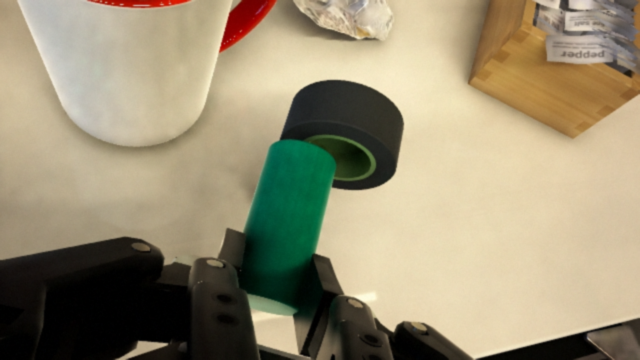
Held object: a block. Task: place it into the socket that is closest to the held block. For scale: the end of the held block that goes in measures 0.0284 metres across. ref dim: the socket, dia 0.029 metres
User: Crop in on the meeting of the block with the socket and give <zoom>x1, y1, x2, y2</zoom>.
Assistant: <zoom>170, 30, 440, 300</zoom>
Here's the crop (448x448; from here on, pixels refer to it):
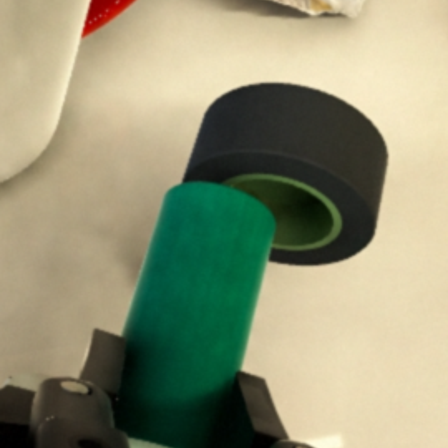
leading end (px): [220, 211]

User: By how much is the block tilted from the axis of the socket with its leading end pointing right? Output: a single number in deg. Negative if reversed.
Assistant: -1
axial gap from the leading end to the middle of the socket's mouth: 5 mm
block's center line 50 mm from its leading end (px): [165, 407]
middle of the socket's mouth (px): [276, 214]
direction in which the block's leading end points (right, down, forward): [0.22, -0.87, 0.44]
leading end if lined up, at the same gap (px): [271, 231]
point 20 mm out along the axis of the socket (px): [258, 283]
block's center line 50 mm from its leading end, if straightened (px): [163, 402]

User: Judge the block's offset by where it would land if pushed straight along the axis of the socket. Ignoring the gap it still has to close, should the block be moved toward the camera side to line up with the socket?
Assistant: No

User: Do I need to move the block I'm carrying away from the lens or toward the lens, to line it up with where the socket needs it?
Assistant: I need to move it away from the lens.

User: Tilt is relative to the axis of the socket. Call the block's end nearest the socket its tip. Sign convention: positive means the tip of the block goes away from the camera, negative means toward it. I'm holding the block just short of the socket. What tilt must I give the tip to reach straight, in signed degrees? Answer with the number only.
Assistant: 4

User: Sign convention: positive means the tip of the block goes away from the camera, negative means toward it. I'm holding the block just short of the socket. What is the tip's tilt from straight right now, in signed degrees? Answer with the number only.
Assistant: -4
